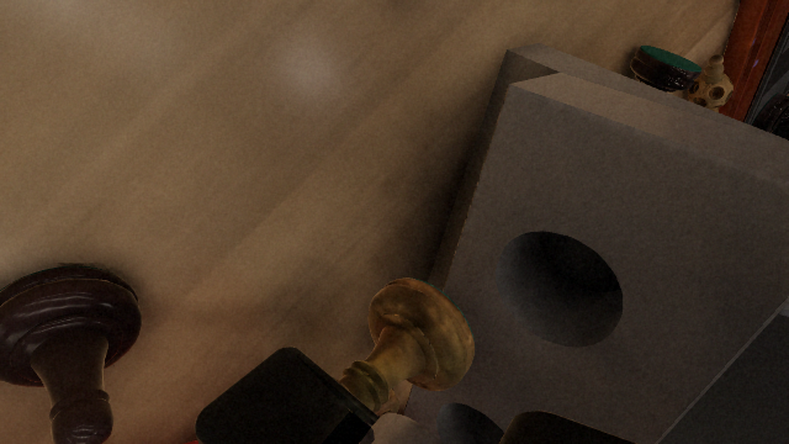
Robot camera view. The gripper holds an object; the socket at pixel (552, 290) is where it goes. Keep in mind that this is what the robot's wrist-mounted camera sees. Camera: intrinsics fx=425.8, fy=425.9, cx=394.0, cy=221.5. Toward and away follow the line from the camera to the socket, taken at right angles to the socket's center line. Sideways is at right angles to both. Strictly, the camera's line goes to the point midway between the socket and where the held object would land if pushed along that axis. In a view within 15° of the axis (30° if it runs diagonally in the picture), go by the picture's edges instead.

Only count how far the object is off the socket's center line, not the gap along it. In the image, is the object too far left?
Yes

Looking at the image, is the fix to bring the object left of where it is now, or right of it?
The fix is to bring it right.

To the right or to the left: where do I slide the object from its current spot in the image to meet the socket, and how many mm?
To the right, 17.5 mm

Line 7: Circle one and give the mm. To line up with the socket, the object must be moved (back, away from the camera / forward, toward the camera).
Forward, toward the camera, 23.4 mm

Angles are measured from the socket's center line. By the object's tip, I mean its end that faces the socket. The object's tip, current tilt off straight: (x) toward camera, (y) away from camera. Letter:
x
